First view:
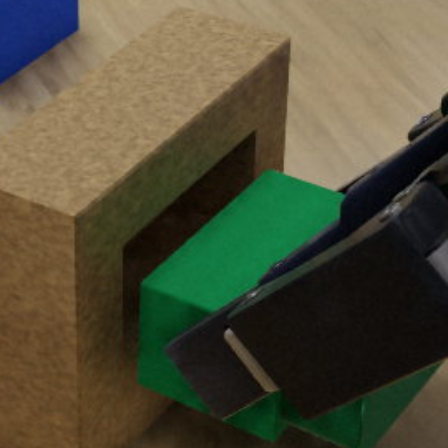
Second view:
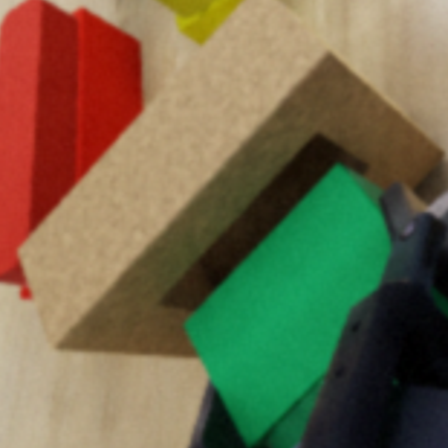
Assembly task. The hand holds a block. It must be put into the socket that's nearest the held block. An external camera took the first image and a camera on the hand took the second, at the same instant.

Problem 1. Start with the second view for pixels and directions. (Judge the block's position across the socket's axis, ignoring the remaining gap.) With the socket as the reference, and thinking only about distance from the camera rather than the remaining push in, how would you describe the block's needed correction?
Closer to the camera
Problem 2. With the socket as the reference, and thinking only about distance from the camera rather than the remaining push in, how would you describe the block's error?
Further from the camera than the target
